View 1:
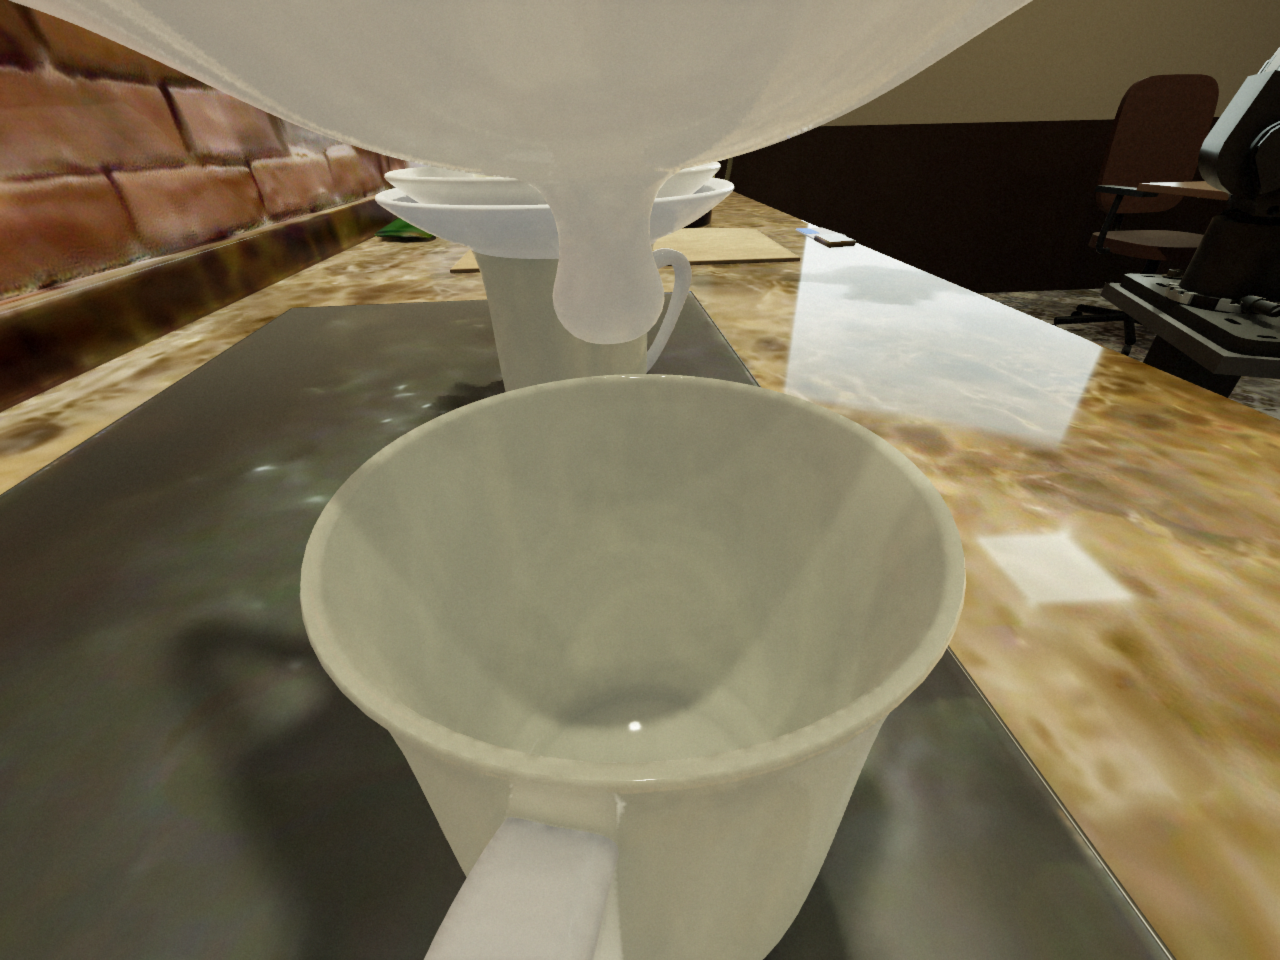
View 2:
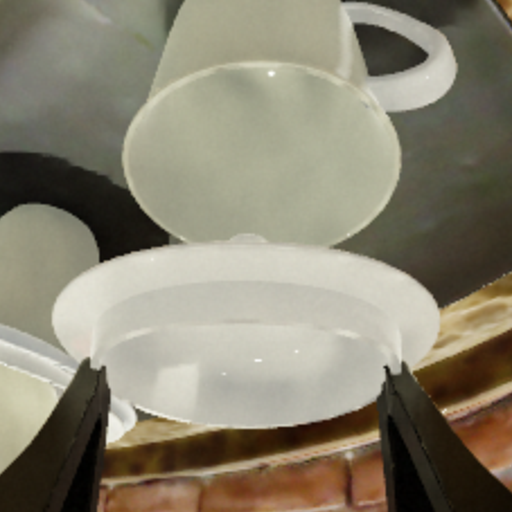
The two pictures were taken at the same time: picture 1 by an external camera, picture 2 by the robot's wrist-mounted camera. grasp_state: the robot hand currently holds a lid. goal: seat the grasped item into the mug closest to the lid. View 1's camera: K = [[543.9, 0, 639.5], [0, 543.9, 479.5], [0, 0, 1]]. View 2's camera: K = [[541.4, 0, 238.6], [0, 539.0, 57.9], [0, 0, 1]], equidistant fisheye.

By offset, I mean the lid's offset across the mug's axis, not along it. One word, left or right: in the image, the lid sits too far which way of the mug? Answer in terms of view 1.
left
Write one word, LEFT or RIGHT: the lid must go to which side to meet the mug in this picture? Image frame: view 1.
RIGHT
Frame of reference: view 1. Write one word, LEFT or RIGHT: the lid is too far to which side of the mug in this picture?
LEFT
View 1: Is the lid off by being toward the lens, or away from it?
Away from the lens, 7.0 mm.
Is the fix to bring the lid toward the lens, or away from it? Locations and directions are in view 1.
Toward the lens, 7.0 mm.
